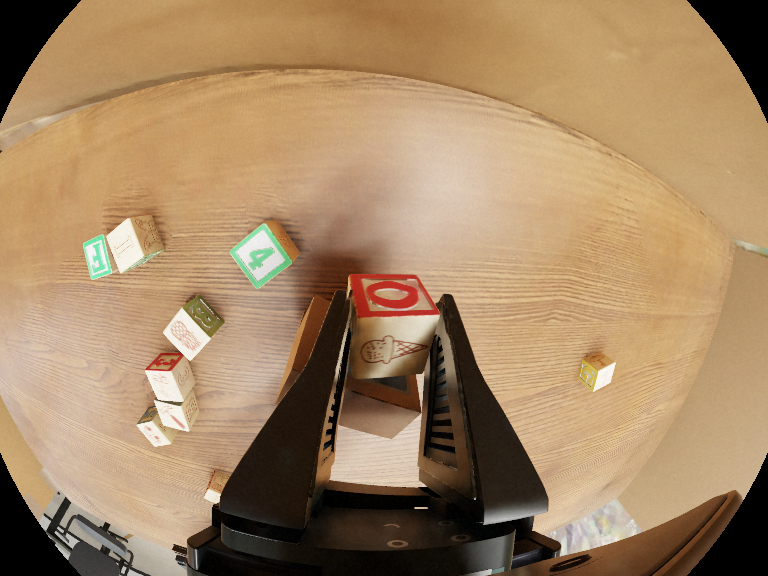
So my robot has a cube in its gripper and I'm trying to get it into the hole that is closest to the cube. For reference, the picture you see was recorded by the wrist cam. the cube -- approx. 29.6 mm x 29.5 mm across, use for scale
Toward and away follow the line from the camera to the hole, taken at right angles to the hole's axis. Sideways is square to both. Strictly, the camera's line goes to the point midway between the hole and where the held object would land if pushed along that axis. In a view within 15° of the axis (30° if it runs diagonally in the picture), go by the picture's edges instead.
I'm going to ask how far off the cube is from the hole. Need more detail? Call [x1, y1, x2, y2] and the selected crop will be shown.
[220, 290, 470, 540]
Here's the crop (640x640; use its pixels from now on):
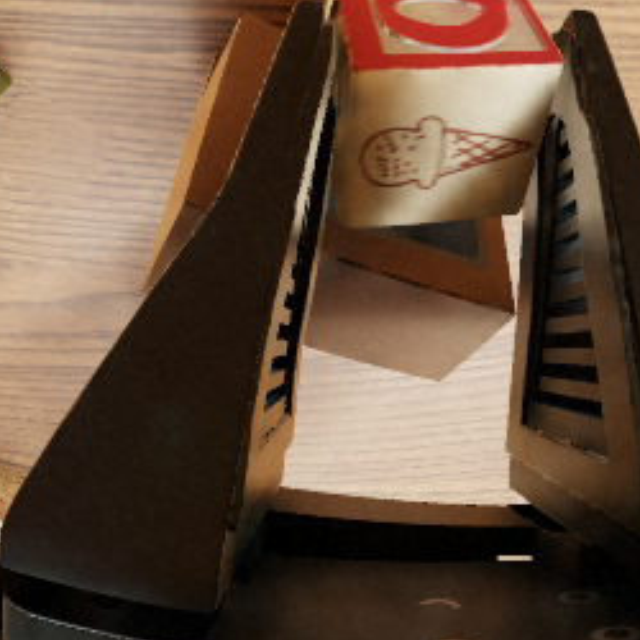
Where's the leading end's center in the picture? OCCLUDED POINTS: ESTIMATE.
x=415, y=159
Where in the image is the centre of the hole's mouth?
x=396, y=167
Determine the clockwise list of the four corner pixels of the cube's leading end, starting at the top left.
x=319, y=106, x=476, y=100, x=524, y=216, x=339, y=230
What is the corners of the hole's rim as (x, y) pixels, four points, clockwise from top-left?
x=322, y=79, x=466, y=139, x=480, y=261, x=307, y=202
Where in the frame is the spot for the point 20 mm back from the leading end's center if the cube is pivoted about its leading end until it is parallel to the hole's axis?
x=478, y=75
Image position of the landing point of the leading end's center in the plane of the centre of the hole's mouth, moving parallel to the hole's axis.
x=373, y=213
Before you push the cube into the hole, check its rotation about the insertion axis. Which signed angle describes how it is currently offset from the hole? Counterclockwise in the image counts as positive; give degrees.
+10°
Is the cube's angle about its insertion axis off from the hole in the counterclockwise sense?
Yes.
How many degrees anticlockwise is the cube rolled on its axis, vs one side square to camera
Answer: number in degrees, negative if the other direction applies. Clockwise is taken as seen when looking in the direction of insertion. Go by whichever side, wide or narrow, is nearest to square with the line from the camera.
+18
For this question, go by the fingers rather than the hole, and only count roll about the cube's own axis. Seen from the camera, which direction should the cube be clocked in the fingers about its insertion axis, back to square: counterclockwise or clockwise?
clockwise
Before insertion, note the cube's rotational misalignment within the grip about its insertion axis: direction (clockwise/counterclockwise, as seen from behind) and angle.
Counterclockwise, 12°
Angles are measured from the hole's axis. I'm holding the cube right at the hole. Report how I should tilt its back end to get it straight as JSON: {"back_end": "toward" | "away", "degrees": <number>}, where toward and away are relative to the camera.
{"back_end": "away", "degrees": 10}
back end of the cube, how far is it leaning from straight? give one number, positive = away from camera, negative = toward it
-10°
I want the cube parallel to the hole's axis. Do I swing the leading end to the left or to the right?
Left
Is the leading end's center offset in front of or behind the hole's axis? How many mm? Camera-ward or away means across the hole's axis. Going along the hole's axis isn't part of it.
15.2 mm in front
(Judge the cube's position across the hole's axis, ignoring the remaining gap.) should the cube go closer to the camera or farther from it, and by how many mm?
farther from the camera, 15.2 mm
